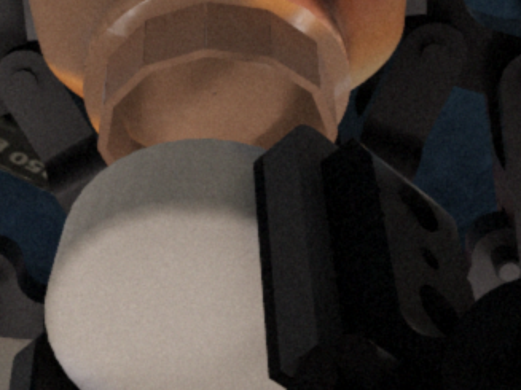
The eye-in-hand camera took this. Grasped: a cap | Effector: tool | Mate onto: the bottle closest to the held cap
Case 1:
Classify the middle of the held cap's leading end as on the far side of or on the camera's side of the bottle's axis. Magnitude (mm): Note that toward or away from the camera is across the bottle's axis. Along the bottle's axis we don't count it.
0.5 mm to the camera's side

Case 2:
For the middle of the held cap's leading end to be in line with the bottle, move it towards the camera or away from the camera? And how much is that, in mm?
0.5 mm away

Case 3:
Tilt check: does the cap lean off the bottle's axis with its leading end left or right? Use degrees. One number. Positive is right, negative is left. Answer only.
+4.3

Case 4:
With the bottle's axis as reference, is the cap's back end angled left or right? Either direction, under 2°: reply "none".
Left

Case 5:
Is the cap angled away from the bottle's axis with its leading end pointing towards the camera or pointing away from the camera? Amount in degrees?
10.7° away

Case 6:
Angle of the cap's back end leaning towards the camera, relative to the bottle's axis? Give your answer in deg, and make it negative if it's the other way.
+10.7

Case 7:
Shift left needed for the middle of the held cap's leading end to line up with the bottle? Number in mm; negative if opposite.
-0.5
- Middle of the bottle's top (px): (215, 141)
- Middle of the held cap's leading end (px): (211, 262)
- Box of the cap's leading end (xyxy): [62, 136, 366, 371]
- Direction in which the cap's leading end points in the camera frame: [0.15, -0.61, 0.77]

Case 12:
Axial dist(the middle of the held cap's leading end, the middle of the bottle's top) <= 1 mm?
No
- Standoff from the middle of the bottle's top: 24.1 mm
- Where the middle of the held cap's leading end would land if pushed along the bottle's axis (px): (212, 138)
